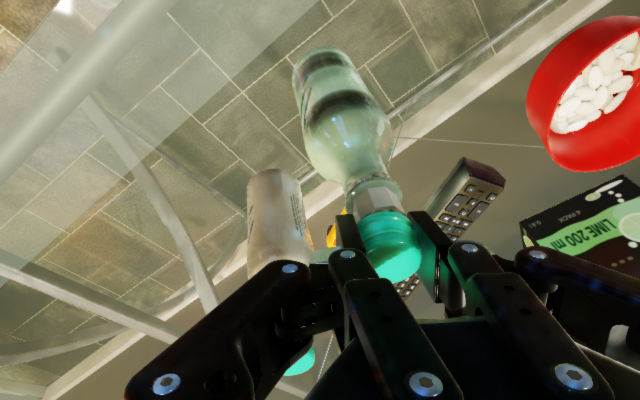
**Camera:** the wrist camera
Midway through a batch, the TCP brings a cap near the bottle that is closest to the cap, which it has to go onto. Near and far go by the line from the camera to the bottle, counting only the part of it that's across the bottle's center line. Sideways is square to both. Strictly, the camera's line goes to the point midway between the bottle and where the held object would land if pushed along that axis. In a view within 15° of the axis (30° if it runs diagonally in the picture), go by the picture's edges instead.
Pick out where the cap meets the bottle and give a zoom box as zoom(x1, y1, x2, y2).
zoom(310, 170, 410, 270)
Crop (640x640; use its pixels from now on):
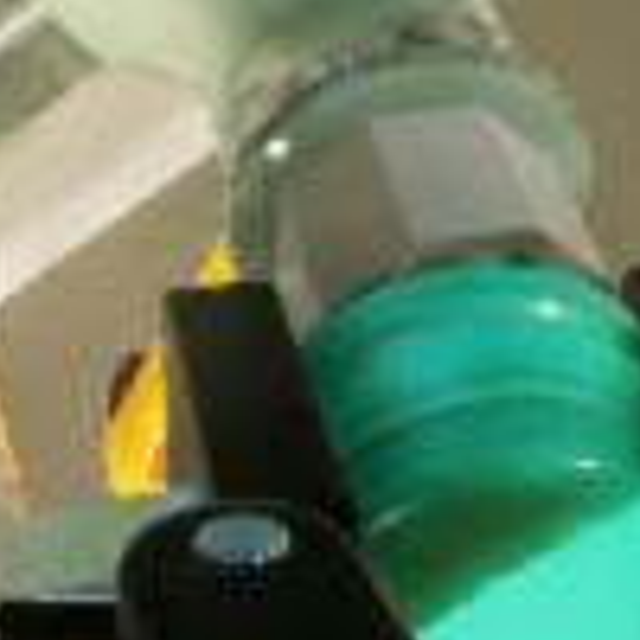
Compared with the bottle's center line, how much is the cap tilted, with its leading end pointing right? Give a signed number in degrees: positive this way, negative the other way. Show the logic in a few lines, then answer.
Leading end at x=460, y=409
10 mm back along its center line: x=489, y=526
If it were straight, that would be at x=504, y=521
The difference has a component of 15.9 px left
At about 16.37 px/mm, that's 15.9 / 16.37 = 1.0 mm
Its rear end leans asin(1.0 / 10) = 6° that way, so its leading end points right
So: 6
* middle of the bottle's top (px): x=465, y=346
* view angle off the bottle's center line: 46 degrees
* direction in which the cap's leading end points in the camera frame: [-0.06, -0.65, 0.76]
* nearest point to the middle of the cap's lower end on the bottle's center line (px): x=486, y=399
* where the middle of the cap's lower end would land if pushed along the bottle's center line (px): x=439, y=356
